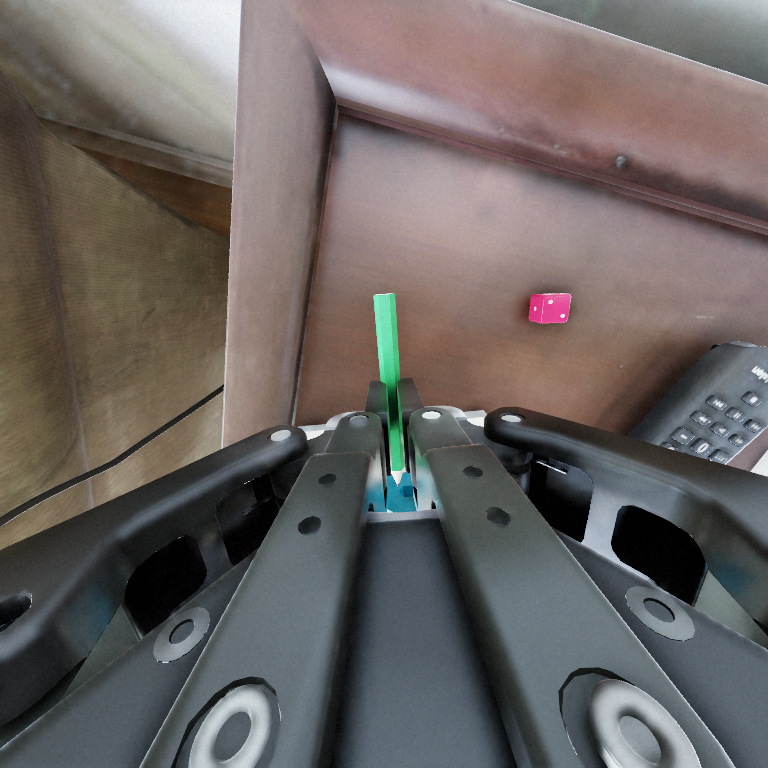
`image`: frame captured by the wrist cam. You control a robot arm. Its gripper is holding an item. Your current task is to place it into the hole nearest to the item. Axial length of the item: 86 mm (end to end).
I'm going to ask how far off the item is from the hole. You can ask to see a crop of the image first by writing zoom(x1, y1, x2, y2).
zoom(360, 440, 460, 540)
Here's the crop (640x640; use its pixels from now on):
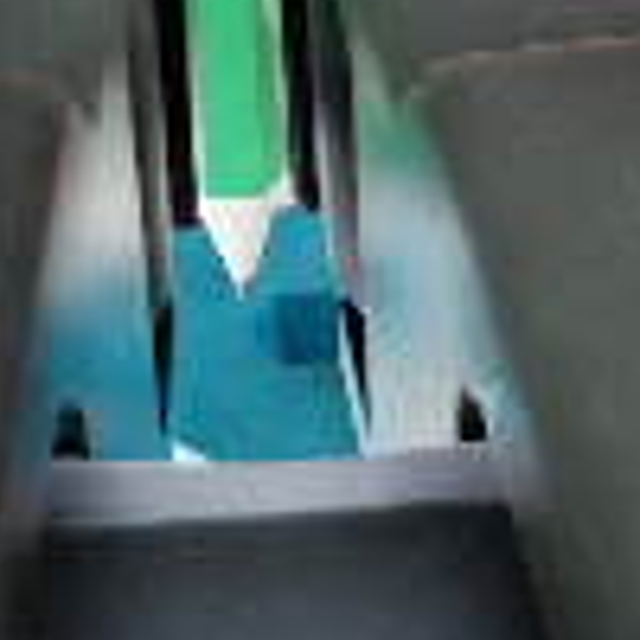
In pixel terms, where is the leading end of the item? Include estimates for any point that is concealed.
(244, 299)
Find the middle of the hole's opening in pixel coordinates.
(305, 327)
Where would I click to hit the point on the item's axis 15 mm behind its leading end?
(232, 124)
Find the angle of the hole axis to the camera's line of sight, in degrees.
49.5
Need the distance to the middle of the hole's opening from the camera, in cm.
14.8 cm
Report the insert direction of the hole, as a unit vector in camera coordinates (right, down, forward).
[0.08, 0.94, 0.33]
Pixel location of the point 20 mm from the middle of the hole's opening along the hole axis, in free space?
(290, 104)
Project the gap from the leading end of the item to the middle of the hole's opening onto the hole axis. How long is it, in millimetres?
7 mm
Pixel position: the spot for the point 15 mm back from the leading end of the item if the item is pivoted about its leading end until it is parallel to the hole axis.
(231, 124)
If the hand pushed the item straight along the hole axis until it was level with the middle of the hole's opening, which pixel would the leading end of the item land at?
(250, 377)
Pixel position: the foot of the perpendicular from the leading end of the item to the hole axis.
(300, 251)
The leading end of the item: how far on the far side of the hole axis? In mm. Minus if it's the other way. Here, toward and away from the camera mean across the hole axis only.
-5
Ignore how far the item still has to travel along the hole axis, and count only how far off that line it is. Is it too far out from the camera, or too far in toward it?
Too far in toward the camera, 5 mm.
